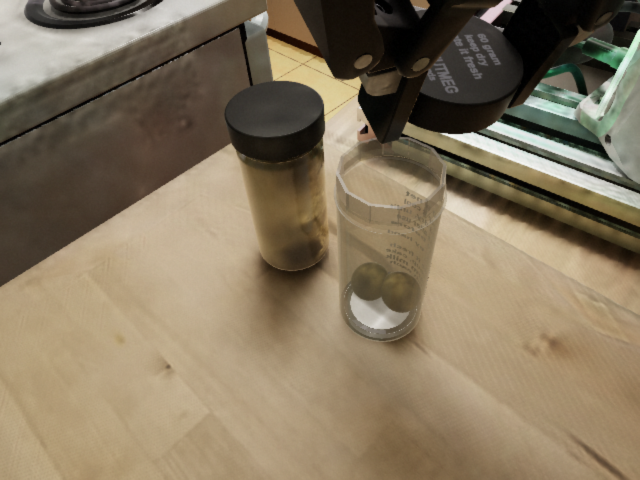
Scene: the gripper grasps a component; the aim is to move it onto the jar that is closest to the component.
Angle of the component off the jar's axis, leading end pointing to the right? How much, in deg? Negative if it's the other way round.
-10
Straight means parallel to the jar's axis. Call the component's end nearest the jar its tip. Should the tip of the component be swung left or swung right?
It should be swung right.
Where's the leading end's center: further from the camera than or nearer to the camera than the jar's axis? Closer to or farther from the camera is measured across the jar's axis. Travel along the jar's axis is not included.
Further
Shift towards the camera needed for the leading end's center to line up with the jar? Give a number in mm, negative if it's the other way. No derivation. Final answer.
14.7
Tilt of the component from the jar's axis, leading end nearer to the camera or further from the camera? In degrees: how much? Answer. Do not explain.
Further, 9°
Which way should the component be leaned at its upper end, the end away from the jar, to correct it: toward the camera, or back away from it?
Back away from it
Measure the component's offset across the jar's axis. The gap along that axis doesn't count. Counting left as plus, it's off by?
-15.1 mm
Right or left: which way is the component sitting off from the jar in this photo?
right
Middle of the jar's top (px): (390, 169)
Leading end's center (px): (440, 83)
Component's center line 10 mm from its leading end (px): (448, 60)
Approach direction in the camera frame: [0.06, 0.65, 0.76]
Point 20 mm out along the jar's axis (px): (393, 128)
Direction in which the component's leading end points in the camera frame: [-0.08, 0.50, 0.86]
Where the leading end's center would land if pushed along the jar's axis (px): (430, 149)
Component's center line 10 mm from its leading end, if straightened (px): (443, 57)
